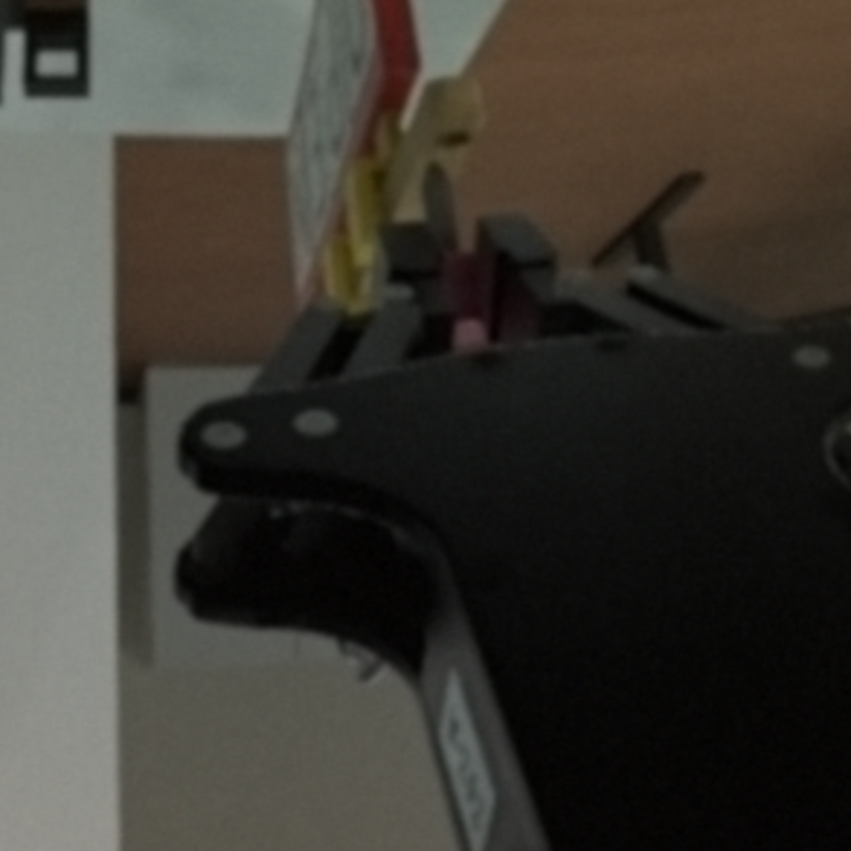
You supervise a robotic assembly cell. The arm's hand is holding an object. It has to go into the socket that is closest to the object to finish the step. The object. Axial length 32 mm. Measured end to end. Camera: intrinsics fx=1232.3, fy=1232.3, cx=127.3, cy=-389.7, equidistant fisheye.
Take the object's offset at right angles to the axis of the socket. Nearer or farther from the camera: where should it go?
nearer

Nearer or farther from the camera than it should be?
farther

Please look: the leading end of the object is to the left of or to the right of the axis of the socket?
left
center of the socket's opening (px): (451, 139)
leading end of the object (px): (433, 162)
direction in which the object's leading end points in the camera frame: [0.02, -0.65, 0.76]
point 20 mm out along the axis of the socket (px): (468, 247)
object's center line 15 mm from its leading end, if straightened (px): (445, 242)
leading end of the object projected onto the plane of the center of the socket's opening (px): (431, 149)
